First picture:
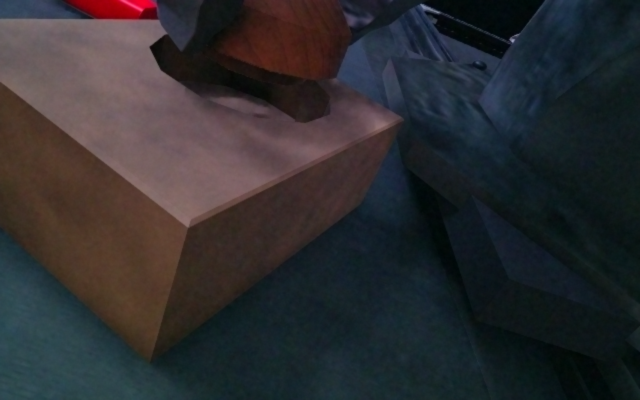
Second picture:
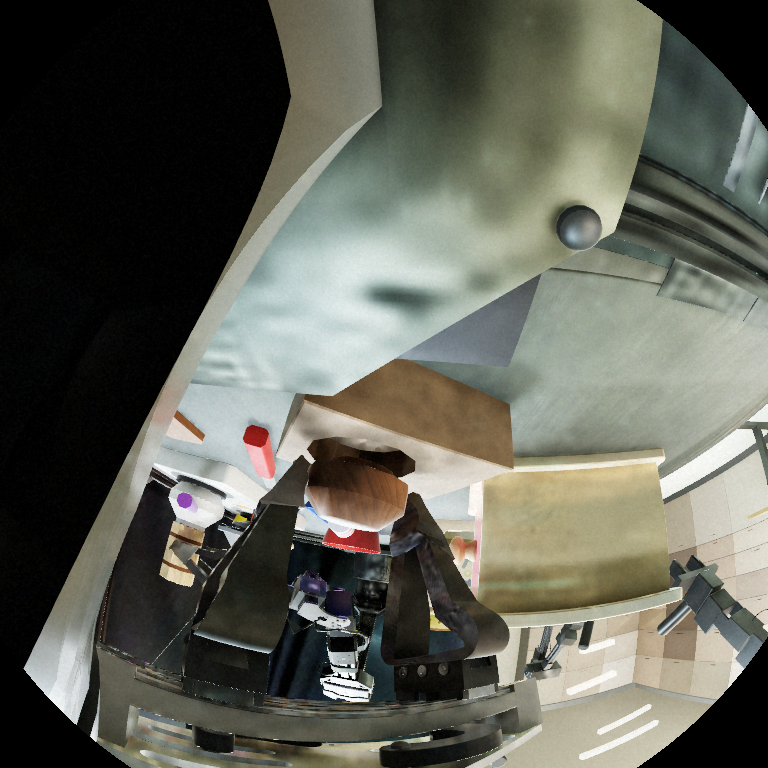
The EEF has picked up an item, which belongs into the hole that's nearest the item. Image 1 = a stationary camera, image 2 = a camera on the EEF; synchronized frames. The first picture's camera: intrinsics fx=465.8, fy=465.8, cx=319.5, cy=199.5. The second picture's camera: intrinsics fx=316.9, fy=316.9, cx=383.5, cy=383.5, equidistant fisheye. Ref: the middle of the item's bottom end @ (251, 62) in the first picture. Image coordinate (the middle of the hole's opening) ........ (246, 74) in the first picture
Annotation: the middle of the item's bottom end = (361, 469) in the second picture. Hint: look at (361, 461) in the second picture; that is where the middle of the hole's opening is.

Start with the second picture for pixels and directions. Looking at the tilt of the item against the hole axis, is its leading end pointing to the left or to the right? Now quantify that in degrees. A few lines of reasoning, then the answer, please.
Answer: Leading end at (361, 469)
20 mm back along its center line: (350, 512)
If it were straight, that would be at (354, 513)
The difference has a component of 3.2 px to the left
At about 2.41 px/mm, that's 3.2 / 2.41 = 1.3 mm
Its rear end leans asin(1.3 / 20) = 4° that way, so its leading end points to the right
=> right, 4 degrees
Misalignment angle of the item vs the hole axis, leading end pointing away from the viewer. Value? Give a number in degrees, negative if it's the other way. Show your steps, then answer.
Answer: If it were straight, the item would be seen about 72° from end-on
It's seen about 73° from end-on
Its rear end leans 73 - 72 = 1° away from the viewer, so its leading end points toward the viewer
=> -1
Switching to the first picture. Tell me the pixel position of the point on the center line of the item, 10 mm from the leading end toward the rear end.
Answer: (262, 24)
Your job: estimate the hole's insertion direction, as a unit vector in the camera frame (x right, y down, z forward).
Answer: [-0.36, 0.78, 0.51]
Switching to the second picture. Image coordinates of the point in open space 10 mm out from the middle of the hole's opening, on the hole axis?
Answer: (357, 482)
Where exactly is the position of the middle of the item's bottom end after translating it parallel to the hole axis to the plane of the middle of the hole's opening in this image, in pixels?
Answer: (363, 461)
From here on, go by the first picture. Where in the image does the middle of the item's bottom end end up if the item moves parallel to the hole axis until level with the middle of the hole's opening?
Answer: (247, 75)
